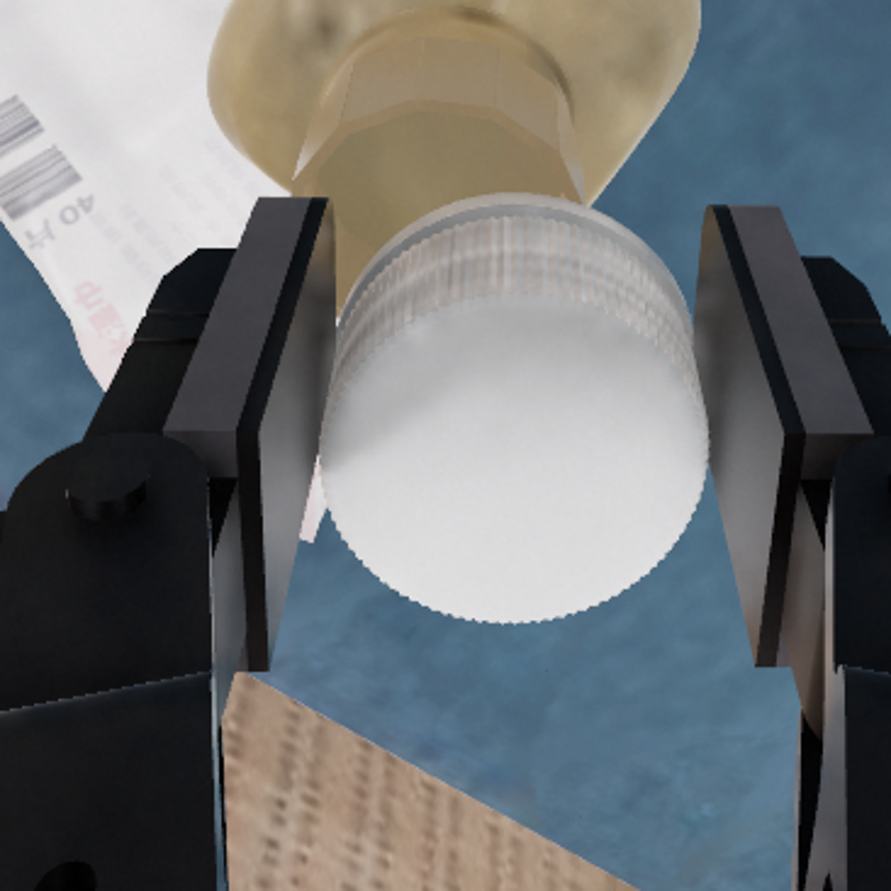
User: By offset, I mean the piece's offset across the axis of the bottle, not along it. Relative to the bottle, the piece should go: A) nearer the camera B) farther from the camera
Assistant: A
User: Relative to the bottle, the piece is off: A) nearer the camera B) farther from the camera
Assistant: B
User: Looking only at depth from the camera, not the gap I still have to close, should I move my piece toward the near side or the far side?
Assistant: Toward the near side.
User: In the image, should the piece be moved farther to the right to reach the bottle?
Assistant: No
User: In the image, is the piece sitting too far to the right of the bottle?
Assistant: Yes
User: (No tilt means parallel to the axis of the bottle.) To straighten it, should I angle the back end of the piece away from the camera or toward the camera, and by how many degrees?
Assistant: Away from the camera, 8 degrees
